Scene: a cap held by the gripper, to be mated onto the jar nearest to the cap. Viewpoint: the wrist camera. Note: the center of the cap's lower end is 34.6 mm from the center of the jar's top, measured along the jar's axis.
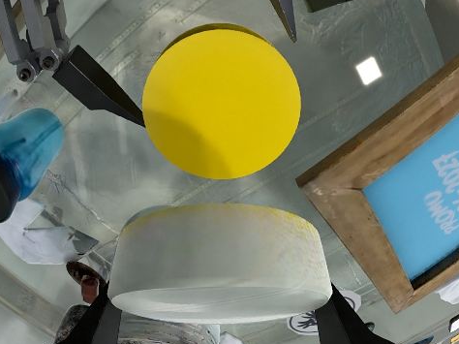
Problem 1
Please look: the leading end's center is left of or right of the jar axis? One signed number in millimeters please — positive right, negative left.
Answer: -2.4
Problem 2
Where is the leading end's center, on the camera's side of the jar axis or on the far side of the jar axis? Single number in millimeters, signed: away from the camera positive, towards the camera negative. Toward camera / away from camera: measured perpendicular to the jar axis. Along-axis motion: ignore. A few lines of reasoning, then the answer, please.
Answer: Leading end at (219, 254), jar at (221, 110)
Gap along the axis ≈ 34.6 mm
Pushed straight on, it lands at (218, 187)
Its miss has a component of 77.3 px away from the camera
Scale that way ≈ 2.53 px/mm
Offset = 77.3 / 2.53 = 30.6 mm
Final answer: 30.6
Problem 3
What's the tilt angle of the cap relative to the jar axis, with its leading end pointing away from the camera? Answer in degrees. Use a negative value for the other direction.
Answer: -23
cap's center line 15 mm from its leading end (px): (219, 305)
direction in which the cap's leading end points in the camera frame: [0.00, -0.83, 0.56]
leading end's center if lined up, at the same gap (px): (225, 158)
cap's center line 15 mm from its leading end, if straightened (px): (220, 296)
